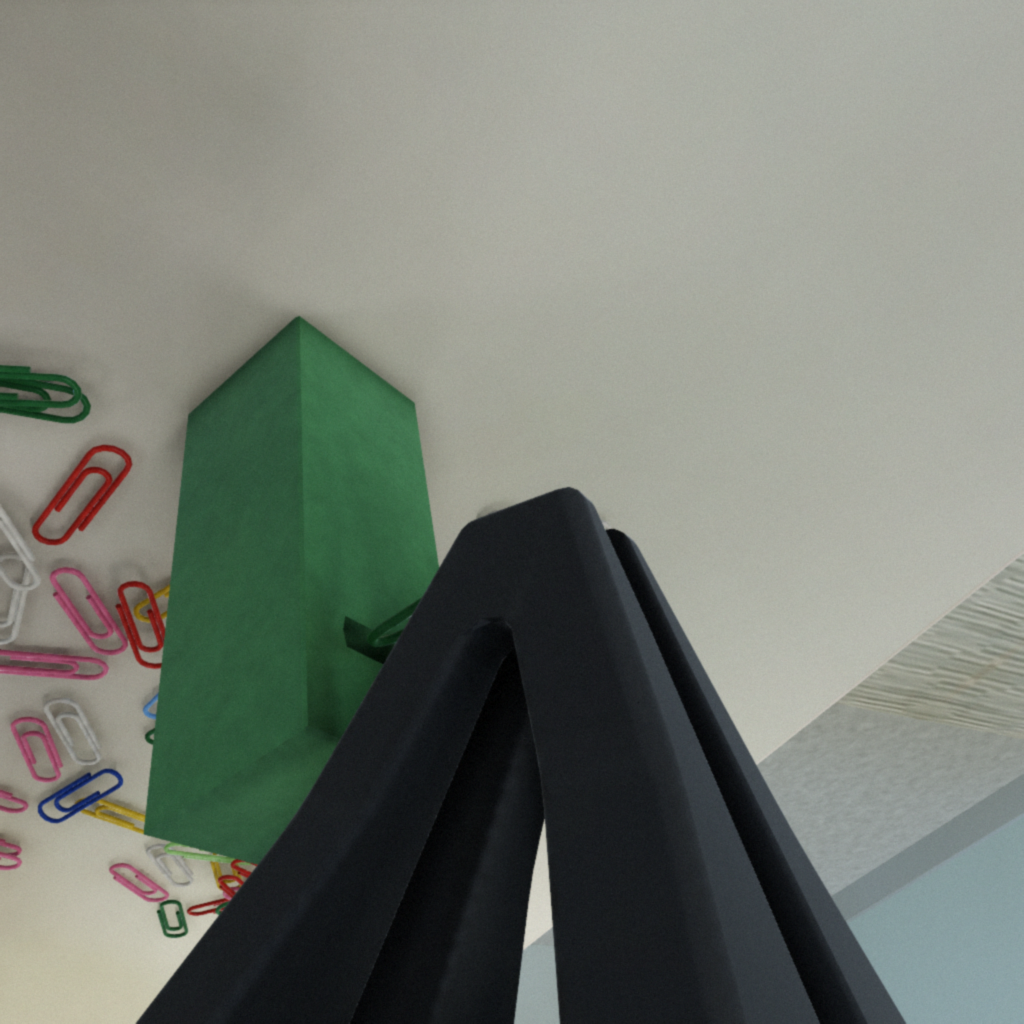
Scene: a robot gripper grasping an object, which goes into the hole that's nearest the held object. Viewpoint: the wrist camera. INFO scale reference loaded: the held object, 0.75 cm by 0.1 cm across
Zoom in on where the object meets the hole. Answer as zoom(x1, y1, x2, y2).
zoom(240, 560, 430, 750)
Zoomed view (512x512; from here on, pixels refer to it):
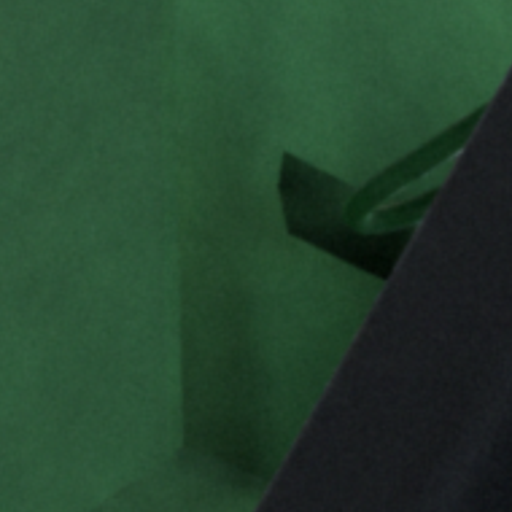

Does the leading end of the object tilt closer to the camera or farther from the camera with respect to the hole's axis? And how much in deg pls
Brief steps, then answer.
If it were straight, the object would be seen about 56° from end-on
It's seen about 59° from end-on
Its tail end leans 59 - 56 = 3° farther from the camera, so its leading end points closer to the camera
=> Closer, 3°

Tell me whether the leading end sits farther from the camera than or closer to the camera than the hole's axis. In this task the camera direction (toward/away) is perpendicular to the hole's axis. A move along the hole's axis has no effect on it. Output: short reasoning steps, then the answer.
Leading end at (361, 227), hole at (370, 233)
Gap along the axis ≈ 2.5 mm
Pushed straight in, it lands at (320, 254)
Its miss has a component of 53.0 px closer to the camera
Scale that way ≈ 13.15 px/mm
Offset = 53.0 / 13.15 = 4.0 mm
=> Closer

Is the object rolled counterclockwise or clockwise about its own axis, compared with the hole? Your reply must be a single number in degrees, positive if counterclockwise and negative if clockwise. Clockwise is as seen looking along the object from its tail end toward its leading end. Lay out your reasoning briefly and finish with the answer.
Across its leading end, its midline runs from (357, 216) to (366, 237)
Matched to the hole, that would run from (361, 217) to (362, 236)
So it's rolled about 27° counterclockwise
=> 27

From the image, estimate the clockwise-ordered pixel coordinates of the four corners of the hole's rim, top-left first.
(276, 146), (452, 237), (461, 317), (280, 229)

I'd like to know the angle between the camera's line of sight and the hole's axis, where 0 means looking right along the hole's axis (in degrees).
57°

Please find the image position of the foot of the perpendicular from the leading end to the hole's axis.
(410, 206)
